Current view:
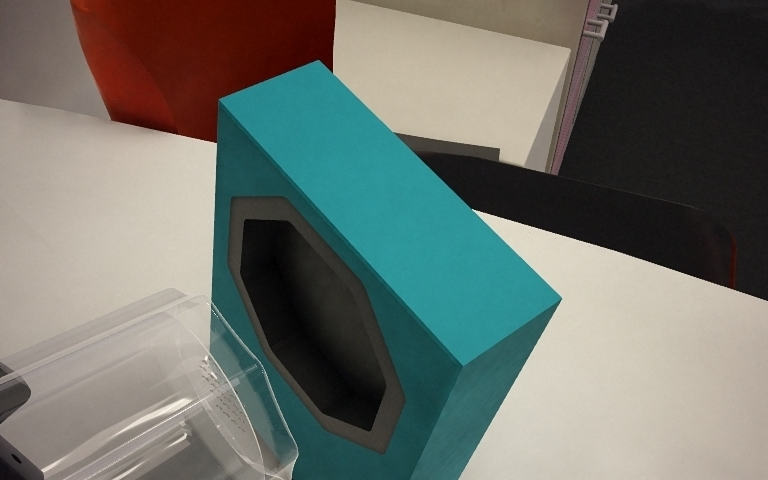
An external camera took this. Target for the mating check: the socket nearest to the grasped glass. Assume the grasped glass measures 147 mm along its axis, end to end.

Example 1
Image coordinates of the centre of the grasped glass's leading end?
x=231, y=387

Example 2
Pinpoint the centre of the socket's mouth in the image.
x=306, y=324

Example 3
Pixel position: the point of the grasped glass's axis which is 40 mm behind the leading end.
x=107, y=461

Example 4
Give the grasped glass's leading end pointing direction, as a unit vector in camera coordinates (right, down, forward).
[0.76, -0.42, 0.50]

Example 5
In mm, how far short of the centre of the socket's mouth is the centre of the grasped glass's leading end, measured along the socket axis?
28.5 mm

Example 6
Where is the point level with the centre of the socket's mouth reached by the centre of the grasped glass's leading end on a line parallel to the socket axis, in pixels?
x=308, y=341

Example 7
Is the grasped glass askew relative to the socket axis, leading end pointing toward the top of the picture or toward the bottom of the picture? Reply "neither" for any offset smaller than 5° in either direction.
neither

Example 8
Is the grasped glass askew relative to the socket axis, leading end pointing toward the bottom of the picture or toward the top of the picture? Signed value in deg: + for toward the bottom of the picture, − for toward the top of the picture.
0

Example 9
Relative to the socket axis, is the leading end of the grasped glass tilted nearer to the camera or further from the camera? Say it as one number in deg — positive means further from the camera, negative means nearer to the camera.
0

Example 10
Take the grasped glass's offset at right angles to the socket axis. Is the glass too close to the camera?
No.

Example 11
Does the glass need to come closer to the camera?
Yes.
